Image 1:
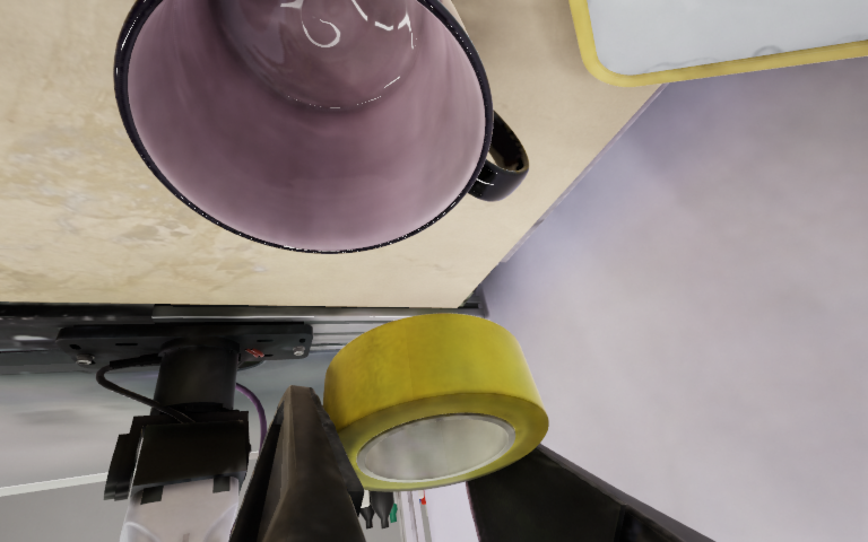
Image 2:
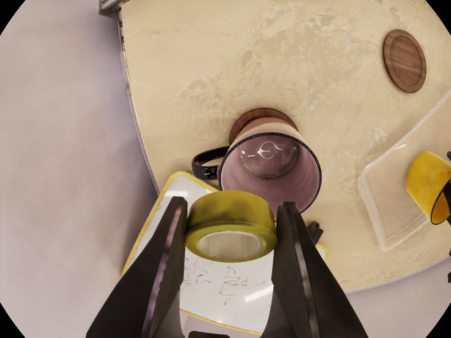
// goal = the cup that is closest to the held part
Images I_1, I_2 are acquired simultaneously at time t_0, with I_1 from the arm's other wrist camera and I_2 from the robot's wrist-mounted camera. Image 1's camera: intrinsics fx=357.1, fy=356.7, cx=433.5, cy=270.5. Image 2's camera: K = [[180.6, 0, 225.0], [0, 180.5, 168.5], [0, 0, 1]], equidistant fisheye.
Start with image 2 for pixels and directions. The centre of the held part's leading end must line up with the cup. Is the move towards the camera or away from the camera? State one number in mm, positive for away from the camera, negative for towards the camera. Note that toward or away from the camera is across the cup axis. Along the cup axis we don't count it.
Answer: 10.2
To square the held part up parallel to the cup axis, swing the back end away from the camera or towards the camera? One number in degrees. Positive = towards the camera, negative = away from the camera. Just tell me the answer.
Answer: 12
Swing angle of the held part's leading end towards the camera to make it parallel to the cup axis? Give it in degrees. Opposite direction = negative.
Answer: -12
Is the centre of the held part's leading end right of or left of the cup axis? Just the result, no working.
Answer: Left
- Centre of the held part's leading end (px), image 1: [426, 376]
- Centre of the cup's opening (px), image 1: [331, 154]
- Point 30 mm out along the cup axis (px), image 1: [337, 242]
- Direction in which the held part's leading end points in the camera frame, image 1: [-0.15, -0.67, 0.72]
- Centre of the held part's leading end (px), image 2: [230, 218]
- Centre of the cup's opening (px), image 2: [270, 184]
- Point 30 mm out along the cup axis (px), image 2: [270, 206]
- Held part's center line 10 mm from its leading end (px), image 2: [230, 234]
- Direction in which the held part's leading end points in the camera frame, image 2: [0.03, -0.64, 0.77]
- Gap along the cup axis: 58.2 mm
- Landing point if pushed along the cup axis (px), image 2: [243, 170]
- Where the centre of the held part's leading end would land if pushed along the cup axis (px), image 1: [395, 200]
